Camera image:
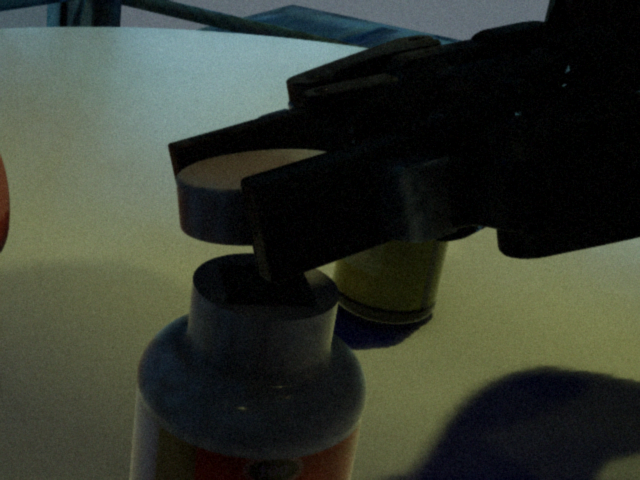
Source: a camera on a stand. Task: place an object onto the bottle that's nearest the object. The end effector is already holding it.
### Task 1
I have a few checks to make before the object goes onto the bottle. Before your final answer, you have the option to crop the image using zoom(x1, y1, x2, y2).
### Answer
zoom(120, 110, 380, 370)
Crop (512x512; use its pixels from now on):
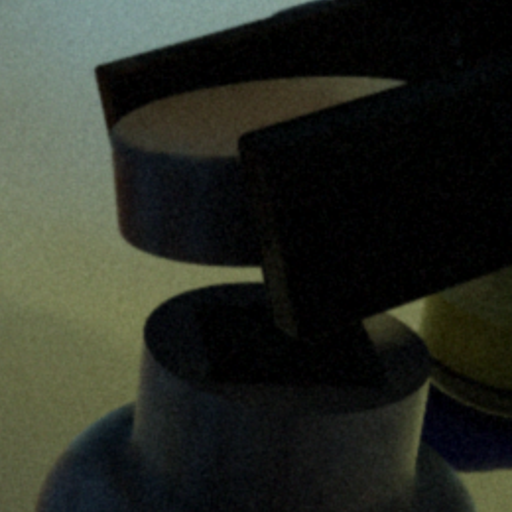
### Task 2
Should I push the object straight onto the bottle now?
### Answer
No. Swing the object's upper end 12 degrees right and 5 degrees closer to the camera, pivoting on its bottom. Shift the object 2 mm right. Then slide it straight on.
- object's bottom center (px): (292, 215)
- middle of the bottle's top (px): (288, 343)
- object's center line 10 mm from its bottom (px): (285, 131)
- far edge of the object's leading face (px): (301, 171)
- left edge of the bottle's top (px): (143, 324)
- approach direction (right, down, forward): [-0.15, 0.91, 0.39]
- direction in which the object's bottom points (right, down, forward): [0.06, 0.95, 0.30]
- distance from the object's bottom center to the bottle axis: 2 mm
